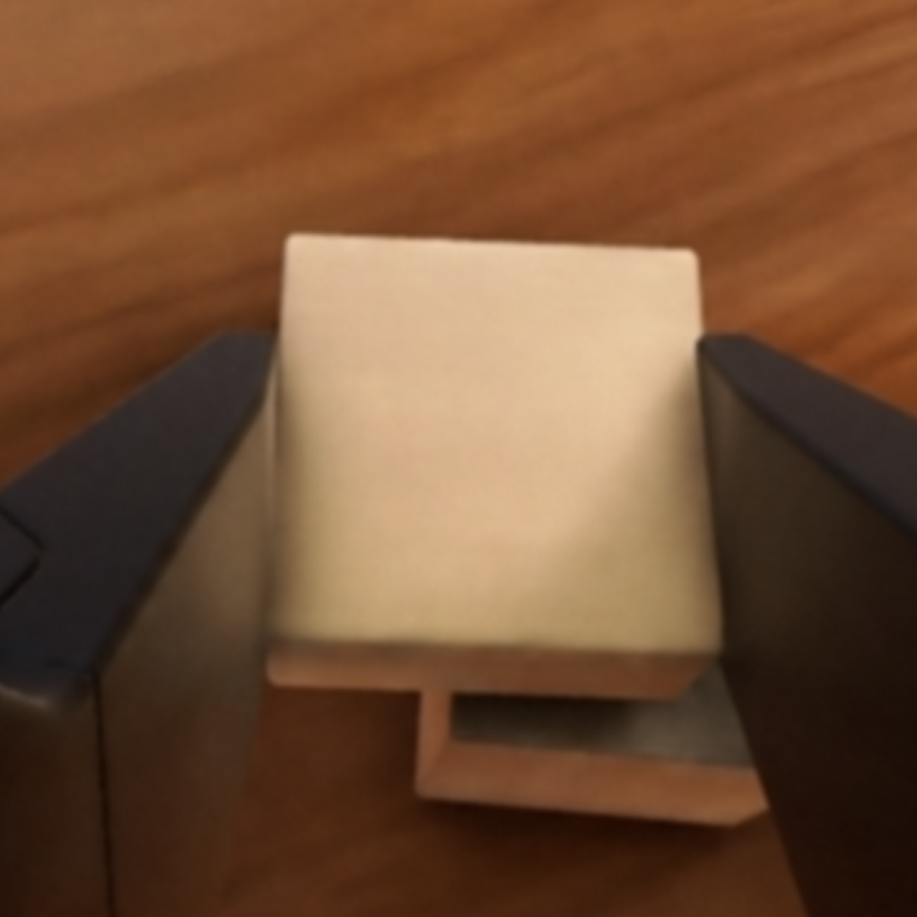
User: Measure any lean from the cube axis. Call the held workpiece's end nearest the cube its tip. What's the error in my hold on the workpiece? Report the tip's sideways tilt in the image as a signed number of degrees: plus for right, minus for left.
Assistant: 3°
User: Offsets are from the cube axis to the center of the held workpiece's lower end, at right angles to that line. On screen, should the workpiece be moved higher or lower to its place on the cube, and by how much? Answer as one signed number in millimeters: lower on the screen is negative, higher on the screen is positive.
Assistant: -3.8 mm
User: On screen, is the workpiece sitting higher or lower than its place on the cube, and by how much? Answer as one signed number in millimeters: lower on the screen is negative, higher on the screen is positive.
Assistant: +3.8 mm
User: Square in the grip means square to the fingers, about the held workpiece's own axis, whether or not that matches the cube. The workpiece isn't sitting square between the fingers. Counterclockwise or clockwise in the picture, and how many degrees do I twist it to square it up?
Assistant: Counterclockwise, 2°
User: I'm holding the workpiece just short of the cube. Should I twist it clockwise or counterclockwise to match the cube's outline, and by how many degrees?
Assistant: Clockwise, 3 degrees.
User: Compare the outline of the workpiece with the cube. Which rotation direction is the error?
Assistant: Counterclockwise
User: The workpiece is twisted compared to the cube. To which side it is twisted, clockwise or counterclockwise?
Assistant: Counterclockwise
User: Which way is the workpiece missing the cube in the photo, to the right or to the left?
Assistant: It's missing it to the left.
